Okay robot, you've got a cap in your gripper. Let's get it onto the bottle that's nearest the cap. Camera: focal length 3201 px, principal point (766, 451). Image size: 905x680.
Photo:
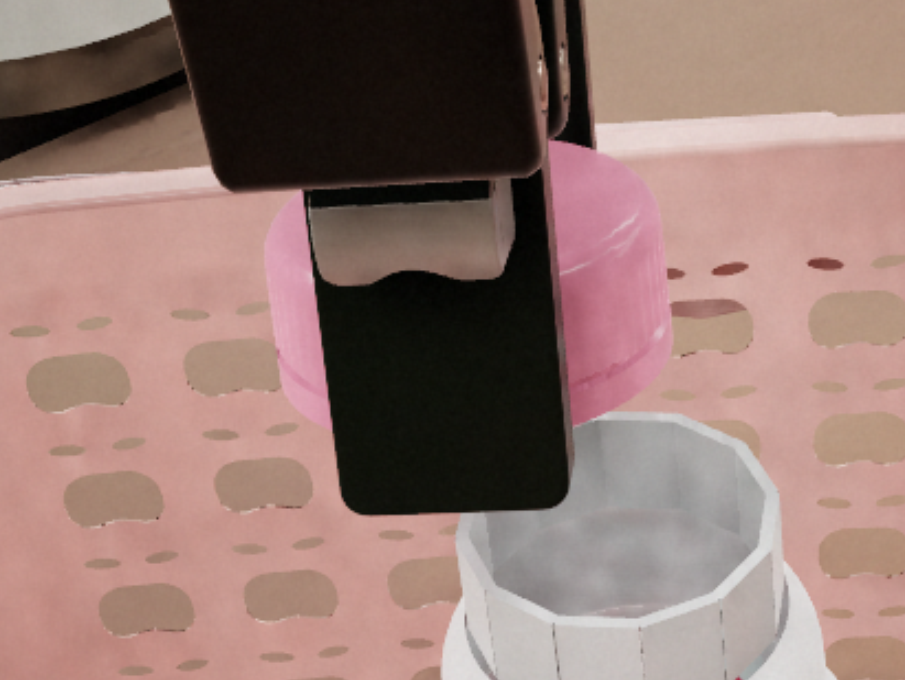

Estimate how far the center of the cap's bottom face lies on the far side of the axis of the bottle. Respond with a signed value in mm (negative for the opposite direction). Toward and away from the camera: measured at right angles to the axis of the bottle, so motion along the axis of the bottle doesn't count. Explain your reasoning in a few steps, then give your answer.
Lower end at (477, 353), bottle at (617, 514)
Gap along the axis ≈ 20.7 mm
Pushed straight on, it lands at (497, 504)
Its miss has a component of 24.2 px further from the camera
Scale that way ≈ 6.22 px/mm
Offset = 24.2 / 6.22 = 3.9 mm
So: 3.9

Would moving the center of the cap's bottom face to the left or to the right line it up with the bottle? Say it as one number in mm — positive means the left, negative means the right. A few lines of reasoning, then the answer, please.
Lower end at (477, 353), bottle at (617, 514)
Gap along the axis ≈ 20.7 mm
Pushed straight on, it lands at (497, 504)
Its miss has a component of 117.3 px to the left
Scale that way ≈ 9.45 px/mm
Offset = 117.3 / 9.45 = 12.4 mm
So: -12.4

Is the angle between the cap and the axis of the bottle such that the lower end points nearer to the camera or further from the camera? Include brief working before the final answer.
If it were straight, the cap would be seen about 52° from end-on
It's seen about 63° from end-on
Its top leans 63 - 52 = 11° further from the camera, so its lower end points nearer to the camera
So: Nearer

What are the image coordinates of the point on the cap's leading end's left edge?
(280, 374)

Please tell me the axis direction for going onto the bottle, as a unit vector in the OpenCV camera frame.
[0.05, 0.76, 0.65]

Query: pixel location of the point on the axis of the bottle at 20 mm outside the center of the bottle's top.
(601, 367)

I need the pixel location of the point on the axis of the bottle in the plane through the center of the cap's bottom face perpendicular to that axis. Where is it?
(601, 362)

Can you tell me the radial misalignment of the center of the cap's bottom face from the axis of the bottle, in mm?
13.0 mm
